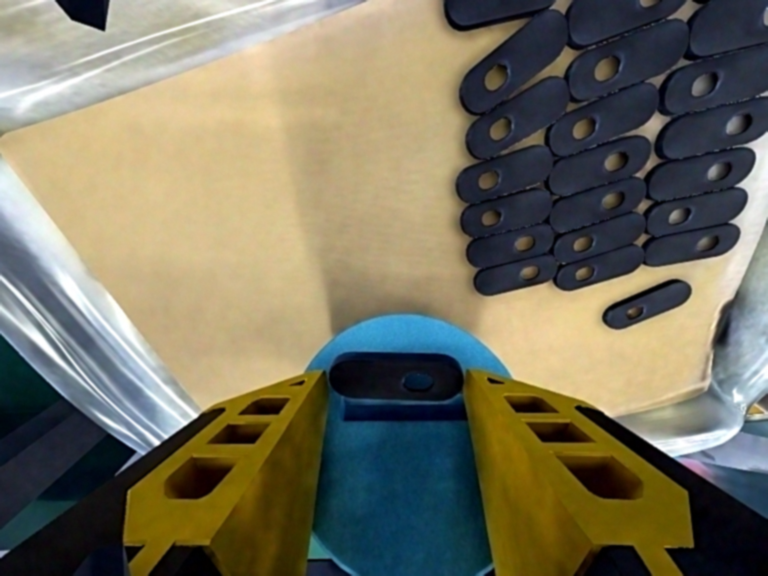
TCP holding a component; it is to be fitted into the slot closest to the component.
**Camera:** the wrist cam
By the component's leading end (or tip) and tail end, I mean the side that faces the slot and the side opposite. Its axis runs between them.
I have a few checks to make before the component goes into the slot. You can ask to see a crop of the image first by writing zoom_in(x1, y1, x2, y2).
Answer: zoom_in(240, 230, 560, 550)
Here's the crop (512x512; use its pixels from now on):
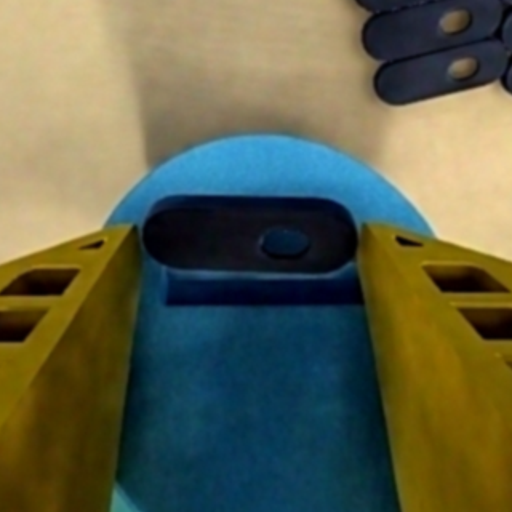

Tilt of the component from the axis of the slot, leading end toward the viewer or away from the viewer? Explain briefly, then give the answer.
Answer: Leading end at (248, 267)
10 mm back along its center line: (248, 236)
If it were straight, that would be at (248, 250)
The difference has a component of 15.3 px away from the viewer
At about 4.29 px/mm, that's 15.3 / 4.29 = 3.6 mm
Its tail end leans asin(3.6 / 10) = 21° that way, so its leading end points toward the viewer
=> toward

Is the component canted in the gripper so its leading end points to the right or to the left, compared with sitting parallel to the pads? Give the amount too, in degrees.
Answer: 1° left

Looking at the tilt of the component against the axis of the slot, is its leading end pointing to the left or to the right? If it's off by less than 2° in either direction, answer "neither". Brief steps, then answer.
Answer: Leading end at (248, 267)
10 mm back along its center line: (248, 236)
If it were straight, that would be at (248, 250)
The difference has a component of 0.7 px to the left
At about 4.39 px/mm, that's 0.7 / 4.39 = 0.2 mm
Its tail end leans asin(0.2 / 10) = 1° that way, so its leading end points to the right
=> neither

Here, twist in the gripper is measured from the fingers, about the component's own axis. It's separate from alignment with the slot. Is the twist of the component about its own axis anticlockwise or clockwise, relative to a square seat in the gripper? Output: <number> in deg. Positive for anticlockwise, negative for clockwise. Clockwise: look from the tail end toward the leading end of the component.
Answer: -1

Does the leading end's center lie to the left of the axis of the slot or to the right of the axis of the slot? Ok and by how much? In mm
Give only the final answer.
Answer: 4.7 mm left

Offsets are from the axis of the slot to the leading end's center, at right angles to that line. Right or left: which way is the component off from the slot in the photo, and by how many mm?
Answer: Left, 4.7 mm

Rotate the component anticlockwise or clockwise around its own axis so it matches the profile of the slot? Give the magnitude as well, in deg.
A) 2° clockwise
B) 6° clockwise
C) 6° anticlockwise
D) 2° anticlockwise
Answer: D

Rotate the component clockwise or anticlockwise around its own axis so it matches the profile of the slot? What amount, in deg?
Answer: 2° anticlockwise
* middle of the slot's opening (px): (266, 283)
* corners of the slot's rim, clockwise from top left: (162, 264), (370, 262), (380, 304), (157, 305)
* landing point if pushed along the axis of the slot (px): (248, 282)
